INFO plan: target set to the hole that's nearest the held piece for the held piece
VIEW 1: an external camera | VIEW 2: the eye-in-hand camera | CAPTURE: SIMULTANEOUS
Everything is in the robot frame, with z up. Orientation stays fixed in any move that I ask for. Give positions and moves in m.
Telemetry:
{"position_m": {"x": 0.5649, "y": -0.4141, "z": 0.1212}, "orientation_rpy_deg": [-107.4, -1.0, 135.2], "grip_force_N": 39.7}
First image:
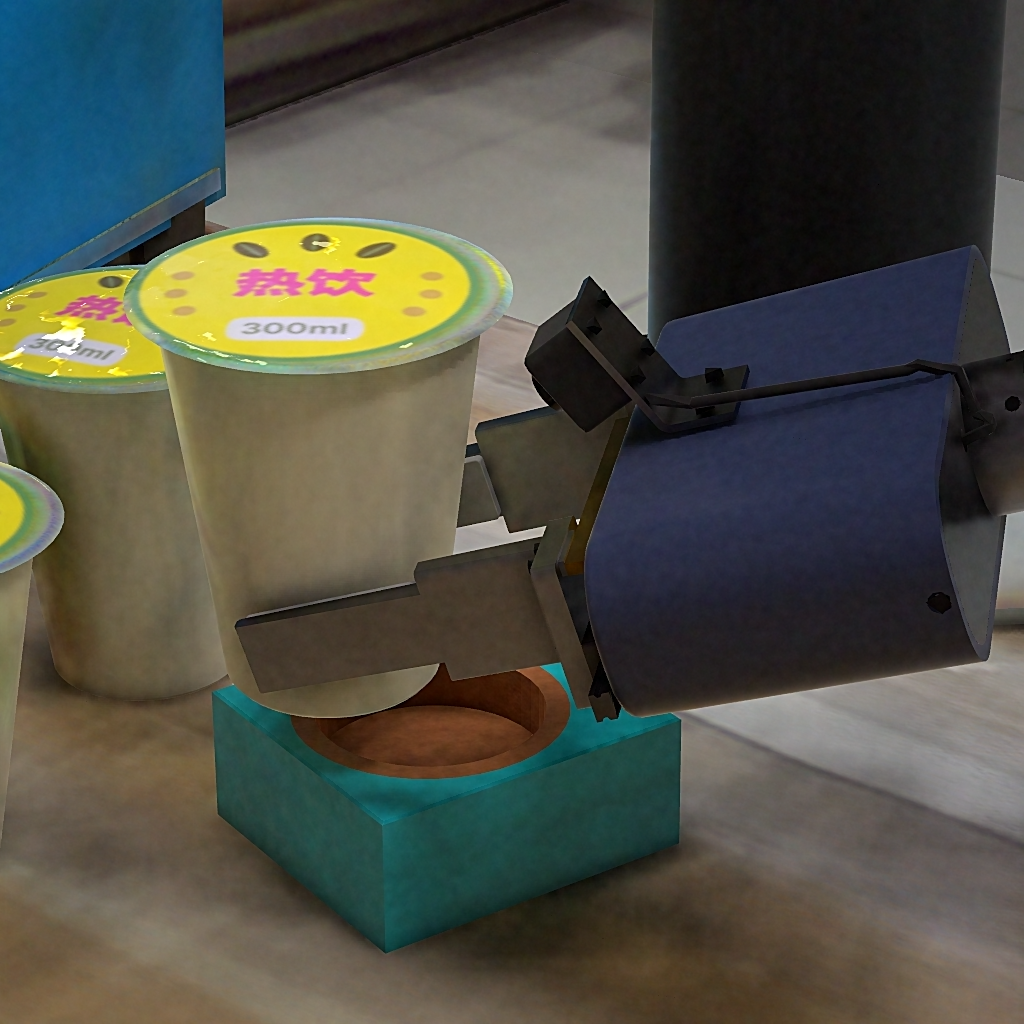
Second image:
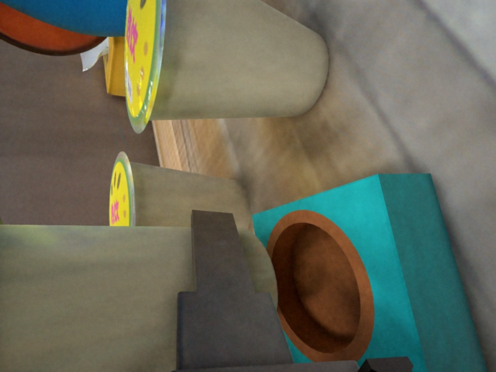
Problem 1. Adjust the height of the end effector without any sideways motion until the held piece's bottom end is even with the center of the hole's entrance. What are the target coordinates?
{"x": 0.5649, "y": -0.4141, "z": 0.1037}
